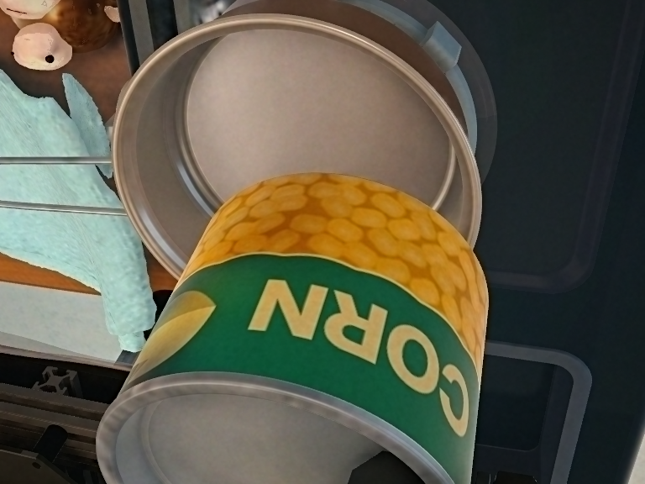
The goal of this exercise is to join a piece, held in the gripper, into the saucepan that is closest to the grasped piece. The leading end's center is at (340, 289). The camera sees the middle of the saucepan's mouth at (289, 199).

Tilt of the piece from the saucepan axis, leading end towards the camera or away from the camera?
towards
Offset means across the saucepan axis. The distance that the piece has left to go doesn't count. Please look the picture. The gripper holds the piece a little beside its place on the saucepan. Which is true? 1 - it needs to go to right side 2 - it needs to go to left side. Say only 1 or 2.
2
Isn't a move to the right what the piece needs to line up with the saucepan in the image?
No
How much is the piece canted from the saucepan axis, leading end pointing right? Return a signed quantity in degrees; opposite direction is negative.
-1
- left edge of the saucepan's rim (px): (125, 133)
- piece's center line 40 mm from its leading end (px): (295, 435)
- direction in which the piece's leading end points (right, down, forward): [0.23, -0.65, 0.73]
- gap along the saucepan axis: 28 mm
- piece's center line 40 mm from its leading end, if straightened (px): (295, 425)
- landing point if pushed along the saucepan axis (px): (363, 219)
